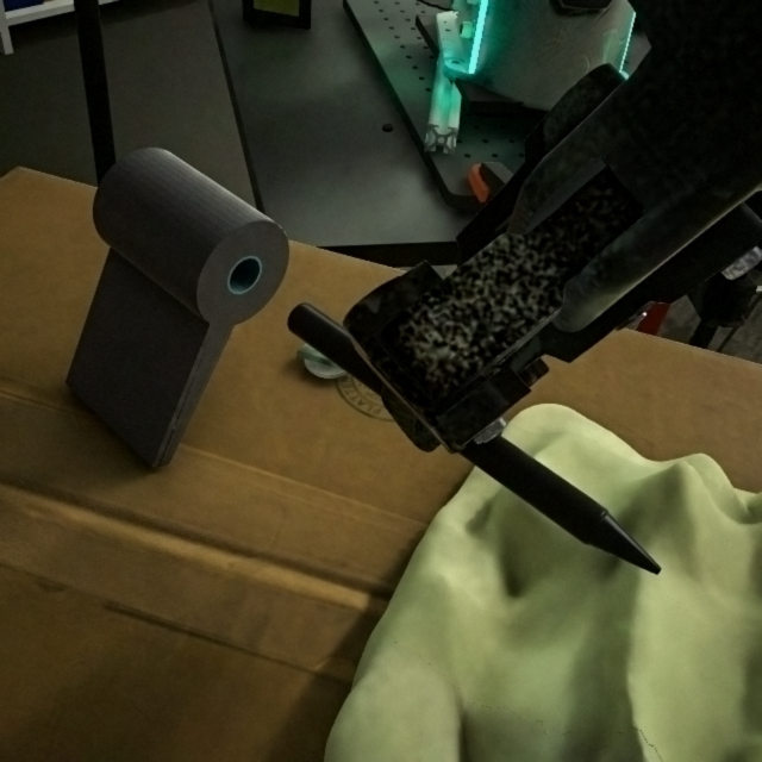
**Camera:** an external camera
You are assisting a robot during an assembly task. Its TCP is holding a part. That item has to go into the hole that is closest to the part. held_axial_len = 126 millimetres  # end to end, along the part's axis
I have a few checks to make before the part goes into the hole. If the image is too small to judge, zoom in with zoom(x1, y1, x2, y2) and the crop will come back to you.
zoom(200, 200, 420, 420)
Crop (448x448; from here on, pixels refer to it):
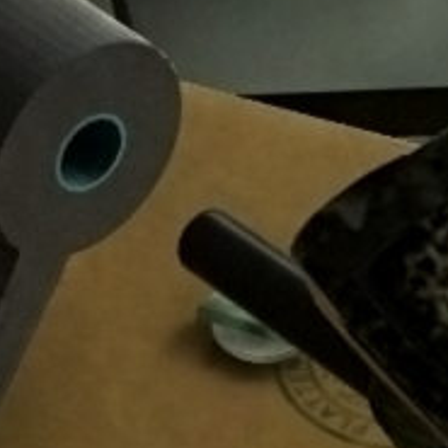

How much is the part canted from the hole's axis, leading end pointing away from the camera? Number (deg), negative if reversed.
+1

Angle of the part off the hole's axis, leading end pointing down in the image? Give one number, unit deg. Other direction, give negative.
+1

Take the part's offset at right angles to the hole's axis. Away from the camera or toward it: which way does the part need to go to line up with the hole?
away

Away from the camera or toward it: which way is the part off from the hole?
toward
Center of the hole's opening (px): [91, 153]
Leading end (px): [197, 234]
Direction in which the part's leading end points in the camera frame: [-0.73, -0.52, 0.44]
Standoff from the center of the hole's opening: 28.6 mm
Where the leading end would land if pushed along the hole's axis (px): [75, 145]
